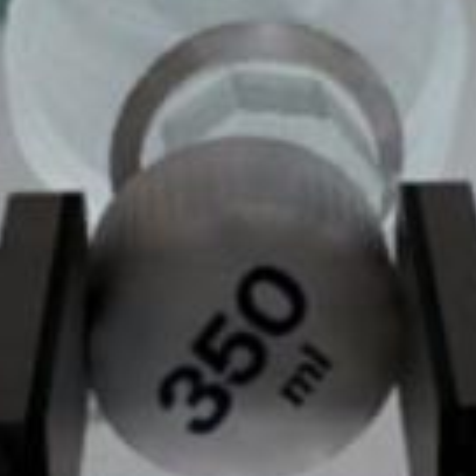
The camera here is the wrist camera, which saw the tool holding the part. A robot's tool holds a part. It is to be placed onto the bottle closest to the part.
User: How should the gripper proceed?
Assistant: Swing the part's tail end 3° towards the camera, pivoting on its leading end. Move the part 4 mm right. Then slide it straight on.

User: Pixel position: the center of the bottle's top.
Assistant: (268, 217)

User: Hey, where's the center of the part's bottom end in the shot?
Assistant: (237, 272)

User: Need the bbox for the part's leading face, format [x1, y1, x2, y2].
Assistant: [84, 134, 386, 404]

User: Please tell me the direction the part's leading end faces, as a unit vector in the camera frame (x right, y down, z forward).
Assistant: [-0.14, -0.29, 0.95]

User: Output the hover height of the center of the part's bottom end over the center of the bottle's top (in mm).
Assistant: 10 mm

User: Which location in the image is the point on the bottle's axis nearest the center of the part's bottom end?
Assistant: (275, 262)

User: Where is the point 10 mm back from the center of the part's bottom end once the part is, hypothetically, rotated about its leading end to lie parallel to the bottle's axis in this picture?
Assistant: (243, 321)

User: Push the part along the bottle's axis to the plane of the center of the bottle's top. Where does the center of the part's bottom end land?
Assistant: (231, 226)
